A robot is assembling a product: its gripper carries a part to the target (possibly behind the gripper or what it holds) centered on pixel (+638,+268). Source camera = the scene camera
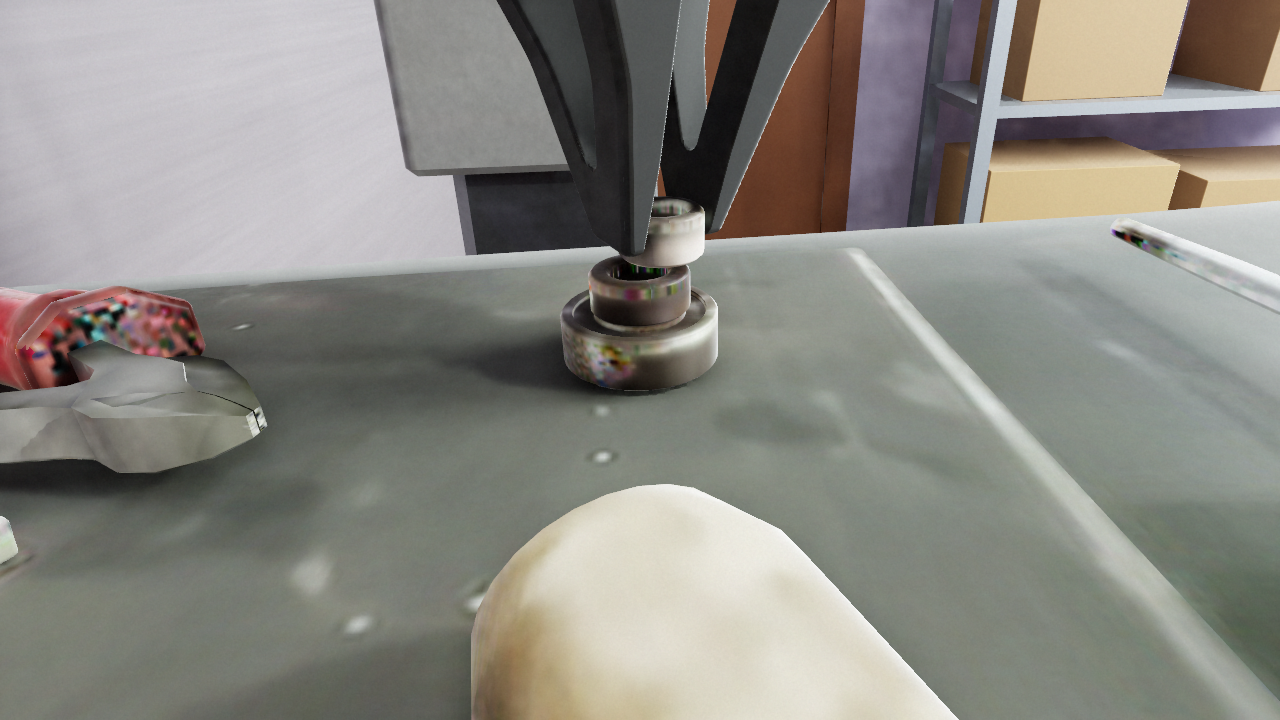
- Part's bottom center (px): [661, 254]
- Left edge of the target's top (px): [587, 270]
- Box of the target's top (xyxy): [587, 251, 690, 287]
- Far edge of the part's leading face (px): [659, 239]
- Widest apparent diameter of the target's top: 103 px
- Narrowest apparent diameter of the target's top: 36 px
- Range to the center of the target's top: 13.9 cm
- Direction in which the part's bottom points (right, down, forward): [0.03, 0.88, 0.48]
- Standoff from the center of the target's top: 1.5 mm
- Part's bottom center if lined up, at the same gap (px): [638, 260]
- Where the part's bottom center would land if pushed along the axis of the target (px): [661, 261]
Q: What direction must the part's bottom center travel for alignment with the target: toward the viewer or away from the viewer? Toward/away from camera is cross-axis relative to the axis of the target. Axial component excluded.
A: Toward
